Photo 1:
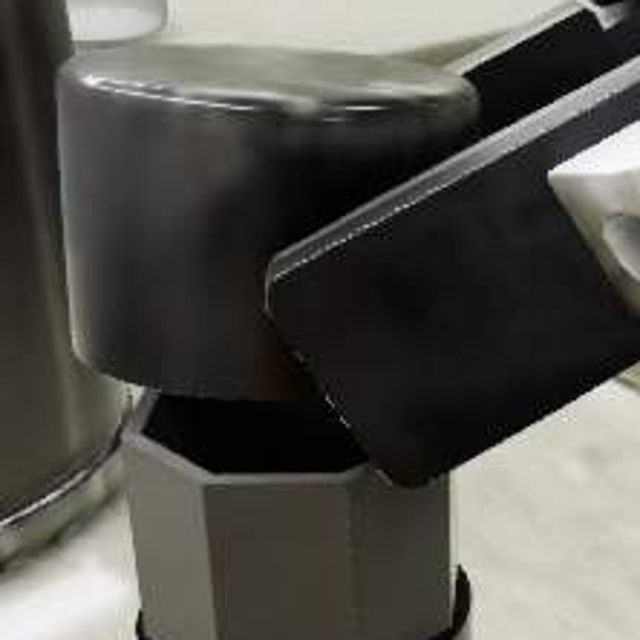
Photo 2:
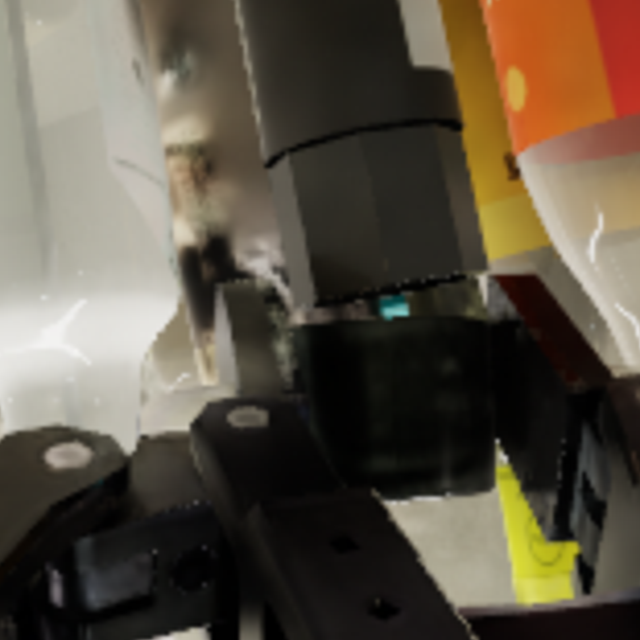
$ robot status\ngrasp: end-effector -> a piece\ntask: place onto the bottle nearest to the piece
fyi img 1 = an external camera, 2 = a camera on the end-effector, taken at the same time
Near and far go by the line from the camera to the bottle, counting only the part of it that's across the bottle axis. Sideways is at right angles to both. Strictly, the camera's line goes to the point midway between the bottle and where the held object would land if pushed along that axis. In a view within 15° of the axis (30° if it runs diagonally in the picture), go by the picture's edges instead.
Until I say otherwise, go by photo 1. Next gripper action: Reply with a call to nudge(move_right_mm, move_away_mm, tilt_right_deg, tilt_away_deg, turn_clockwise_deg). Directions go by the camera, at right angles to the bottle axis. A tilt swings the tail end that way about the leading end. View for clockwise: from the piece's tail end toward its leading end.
nudge(0.6, -3.6, -2, -8, 0)
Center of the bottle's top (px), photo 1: [297, 406]
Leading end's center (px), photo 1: [286, 340]
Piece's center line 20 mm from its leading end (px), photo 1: [282, 120]
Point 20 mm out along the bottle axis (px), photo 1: [284, 197]
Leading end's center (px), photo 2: [373, 329]
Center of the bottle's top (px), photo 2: [391, 291]
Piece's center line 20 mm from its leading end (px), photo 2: [381, 469]
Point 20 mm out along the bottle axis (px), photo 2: [417, 428]
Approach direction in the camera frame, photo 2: [-0.17, -0.98, 0.14]
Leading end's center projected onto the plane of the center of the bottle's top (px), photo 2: [366, 295]
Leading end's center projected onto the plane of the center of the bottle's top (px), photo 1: [289, 388]
